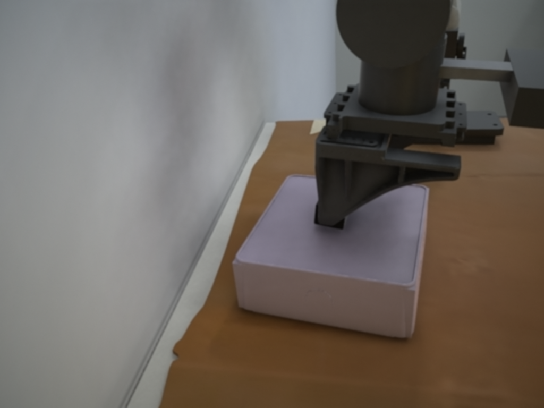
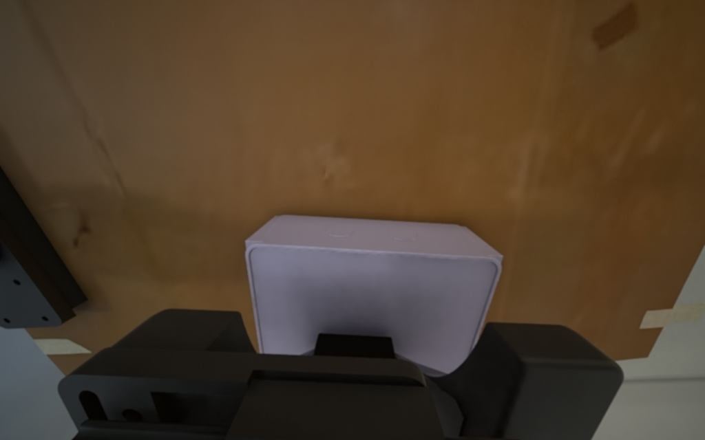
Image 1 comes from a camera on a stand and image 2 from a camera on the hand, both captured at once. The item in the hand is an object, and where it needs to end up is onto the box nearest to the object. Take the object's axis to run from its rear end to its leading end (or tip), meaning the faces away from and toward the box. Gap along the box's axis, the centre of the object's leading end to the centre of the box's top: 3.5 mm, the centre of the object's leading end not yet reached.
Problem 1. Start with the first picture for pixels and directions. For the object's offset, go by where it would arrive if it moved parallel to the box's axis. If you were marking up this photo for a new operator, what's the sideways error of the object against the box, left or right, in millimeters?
Left, 5 mm
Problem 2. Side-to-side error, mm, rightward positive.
-5 mm
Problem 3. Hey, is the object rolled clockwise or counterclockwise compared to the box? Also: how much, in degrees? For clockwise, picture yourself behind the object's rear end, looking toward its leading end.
1° counterclockwise
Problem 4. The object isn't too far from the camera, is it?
Yes, it is.
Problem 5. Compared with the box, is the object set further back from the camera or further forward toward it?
Further back
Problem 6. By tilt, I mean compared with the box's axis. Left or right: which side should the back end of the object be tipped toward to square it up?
Left
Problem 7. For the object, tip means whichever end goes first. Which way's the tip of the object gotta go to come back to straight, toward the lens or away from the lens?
Toward
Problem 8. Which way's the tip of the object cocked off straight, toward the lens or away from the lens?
Away
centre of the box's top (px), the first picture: [339, 220]
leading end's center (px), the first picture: [334, 212]
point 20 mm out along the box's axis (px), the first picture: [339, 200]
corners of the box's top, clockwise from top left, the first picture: [290, 175], [426, 187], [412, 286], [235, 260]
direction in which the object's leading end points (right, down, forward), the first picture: [-0.04, 0.84, 0.54]
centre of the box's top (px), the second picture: [364, 338]
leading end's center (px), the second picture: [354, 349]
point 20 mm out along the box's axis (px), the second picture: [365, 367]
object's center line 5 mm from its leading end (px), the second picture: [354, 355]
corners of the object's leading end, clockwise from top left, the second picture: [318, 331], [392, 335], [389, 366], [318, 362]
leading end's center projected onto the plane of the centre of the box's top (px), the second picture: [354, 344]
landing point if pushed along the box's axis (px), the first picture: [334, 215]
